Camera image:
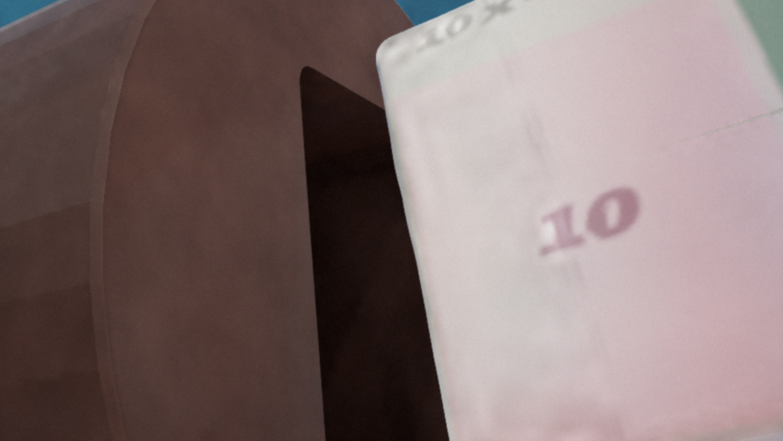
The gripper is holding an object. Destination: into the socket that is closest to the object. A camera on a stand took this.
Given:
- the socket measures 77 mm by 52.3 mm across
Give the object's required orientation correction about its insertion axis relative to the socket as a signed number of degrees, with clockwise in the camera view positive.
-6°
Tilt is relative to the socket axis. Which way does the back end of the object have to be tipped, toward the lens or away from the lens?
Toward the lens
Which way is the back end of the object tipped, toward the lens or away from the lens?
Away from the lens
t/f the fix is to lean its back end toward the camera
true
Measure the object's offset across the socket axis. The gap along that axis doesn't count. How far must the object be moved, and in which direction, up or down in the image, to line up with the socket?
1.8 mm down
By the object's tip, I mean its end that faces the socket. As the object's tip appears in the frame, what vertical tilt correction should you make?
Tip tilted up
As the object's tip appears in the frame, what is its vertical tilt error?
Tip tilted down
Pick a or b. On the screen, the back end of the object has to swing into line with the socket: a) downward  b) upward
a
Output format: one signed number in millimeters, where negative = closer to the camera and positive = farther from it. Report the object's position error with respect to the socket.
1.7
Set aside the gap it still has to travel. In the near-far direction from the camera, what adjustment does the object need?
Move it nearer the camera.
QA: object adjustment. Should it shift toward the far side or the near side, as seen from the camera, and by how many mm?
Near side, 1.7 mm
